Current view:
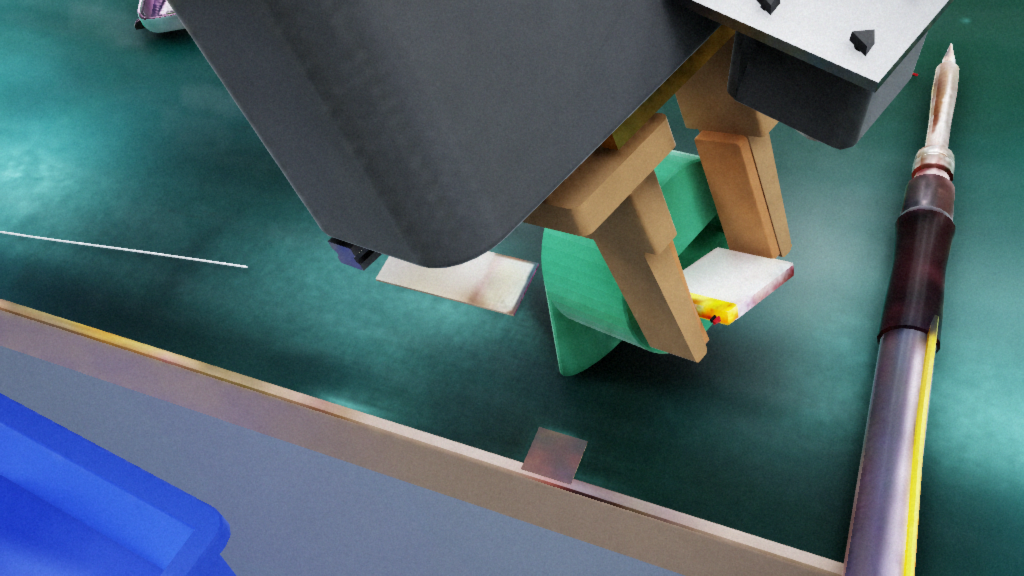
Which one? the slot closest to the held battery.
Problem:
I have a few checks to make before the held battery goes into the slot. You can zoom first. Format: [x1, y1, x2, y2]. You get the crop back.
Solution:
[590, 150, 800, 360]
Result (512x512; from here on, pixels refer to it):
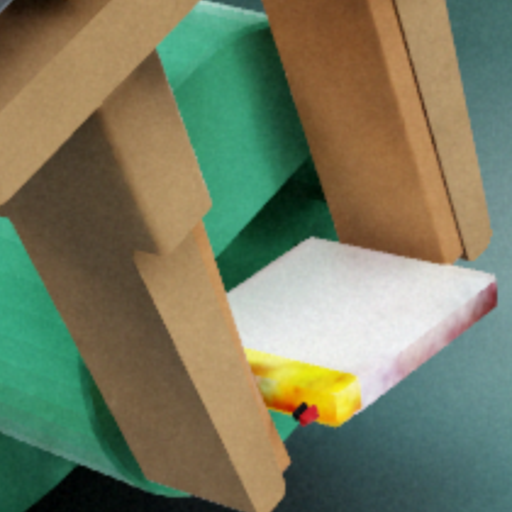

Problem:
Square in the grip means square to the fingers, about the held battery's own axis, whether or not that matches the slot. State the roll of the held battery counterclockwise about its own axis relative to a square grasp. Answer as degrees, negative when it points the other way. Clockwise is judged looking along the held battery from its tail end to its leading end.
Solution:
-16.5
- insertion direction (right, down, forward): [-0.69, -0.27, 0.68]
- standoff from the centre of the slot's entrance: 0.5 mm
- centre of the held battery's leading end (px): (227, 302)
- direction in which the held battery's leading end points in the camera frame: [-0.70, -0.26, 0.67]
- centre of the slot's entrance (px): (243, 264)
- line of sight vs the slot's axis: 56.6°

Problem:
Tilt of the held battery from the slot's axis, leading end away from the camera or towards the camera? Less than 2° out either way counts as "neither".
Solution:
neither

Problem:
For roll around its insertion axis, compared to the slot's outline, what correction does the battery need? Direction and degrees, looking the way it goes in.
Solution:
Counterclockwise 17.2°

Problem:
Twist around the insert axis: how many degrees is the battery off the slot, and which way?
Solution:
17.2°, clockwise
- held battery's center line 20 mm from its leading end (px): (403, 357)
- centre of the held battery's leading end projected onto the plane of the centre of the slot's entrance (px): (223, 301)

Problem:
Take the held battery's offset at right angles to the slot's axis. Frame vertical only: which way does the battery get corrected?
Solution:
Toward the top

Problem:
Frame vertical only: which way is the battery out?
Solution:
Toward the bottom

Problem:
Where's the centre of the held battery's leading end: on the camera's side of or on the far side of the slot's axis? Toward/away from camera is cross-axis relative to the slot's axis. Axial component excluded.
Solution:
camera's side
